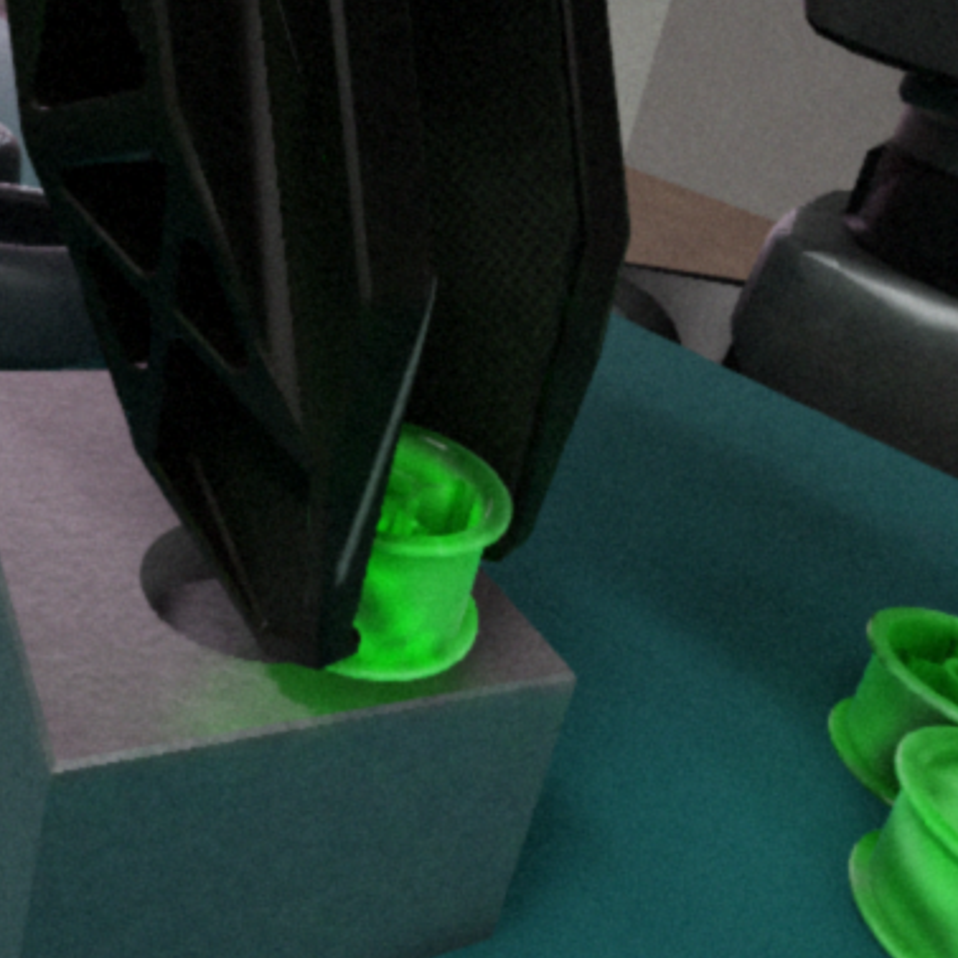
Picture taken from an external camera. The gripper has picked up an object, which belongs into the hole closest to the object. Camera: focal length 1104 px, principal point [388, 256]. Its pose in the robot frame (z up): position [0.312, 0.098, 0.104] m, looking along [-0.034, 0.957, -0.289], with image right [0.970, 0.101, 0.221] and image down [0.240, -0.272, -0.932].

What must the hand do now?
Move the object 8.9 mm left and 4.0 mm to the far side. Then slide it straight in.

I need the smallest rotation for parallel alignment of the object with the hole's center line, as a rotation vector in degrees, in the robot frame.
[-2, 0, 0]

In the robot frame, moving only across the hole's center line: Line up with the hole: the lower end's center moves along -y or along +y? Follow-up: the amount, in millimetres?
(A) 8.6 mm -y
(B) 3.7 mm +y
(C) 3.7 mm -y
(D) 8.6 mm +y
B

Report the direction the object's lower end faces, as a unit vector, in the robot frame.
[0.00, 0.03, -1.00]

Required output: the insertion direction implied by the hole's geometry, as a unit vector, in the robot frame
[0.00, 0.00, -1.00]

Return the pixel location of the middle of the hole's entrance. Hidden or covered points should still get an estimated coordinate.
[261, 582]

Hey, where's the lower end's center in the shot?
[361, 599]

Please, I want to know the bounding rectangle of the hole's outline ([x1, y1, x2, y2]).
[140, 515, 377, 663]

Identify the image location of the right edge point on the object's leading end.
[476, 626]

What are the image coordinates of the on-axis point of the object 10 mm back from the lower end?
[386, 500]

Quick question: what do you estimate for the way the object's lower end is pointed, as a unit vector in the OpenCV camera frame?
[-0.22, 0.92, 0.32]

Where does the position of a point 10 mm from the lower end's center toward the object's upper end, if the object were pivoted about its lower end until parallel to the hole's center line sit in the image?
[386, 498]
